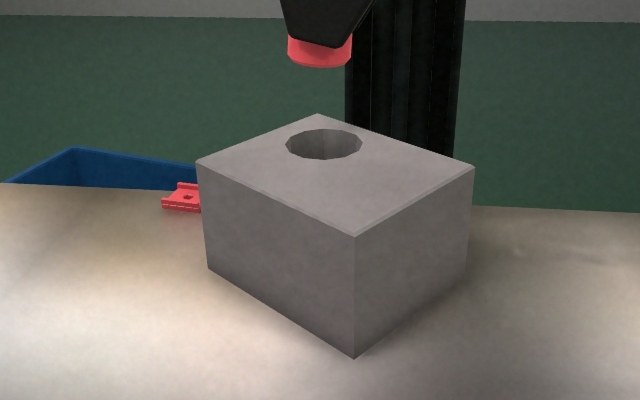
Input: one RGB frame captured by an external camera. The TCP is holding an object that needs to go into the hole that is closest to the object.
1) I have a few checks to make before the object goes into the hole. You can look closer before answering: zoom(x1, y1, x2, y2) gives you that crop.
zoom(240, 0, 450, 210)
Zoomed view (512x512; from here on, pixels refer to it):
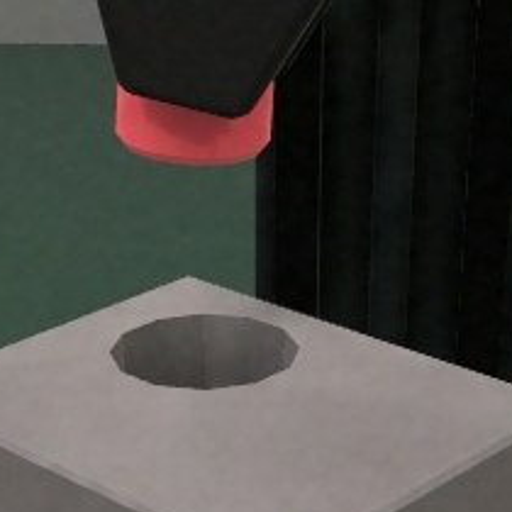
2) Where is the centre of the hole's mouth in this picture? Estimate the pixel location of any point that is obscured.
(204, 349)
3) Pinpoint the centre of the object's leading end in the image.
(192, 144)
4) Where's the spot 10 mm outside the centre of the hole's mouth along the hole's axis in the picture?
(202, 268)
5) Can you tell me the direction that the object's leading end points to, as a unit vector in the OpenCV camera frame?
[-0.05, 0.88, 0.47]
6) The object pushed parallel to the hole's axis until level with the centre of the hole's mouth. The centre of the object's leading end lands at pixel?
(196, 324)
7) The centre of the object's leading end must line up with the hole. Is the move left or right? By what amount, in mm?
0.9 mm right
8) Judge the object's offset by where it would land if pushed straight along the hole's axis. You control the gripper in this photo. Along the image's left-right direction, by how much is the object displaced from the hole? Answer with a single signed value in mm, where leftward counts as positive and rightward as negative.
+0.9 mm
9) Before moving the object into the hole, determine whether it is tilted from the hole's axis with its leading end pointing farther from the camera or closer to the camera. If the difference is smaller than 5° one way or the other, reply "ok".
ok
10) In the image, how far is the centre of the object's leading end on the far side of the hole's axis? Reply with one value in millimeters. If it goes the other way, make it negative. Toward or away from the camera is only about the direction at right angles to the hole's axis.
7.8
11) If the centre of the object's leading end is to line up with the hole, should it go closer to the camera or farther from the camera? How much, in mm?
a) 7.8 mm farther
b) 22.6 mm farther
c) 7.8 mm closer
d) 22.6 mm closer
c
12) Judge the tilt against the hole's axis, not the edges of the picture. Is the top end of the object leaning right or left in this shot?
Right.
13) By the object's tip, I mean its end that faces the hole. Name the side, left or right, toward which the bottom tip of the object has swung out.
left
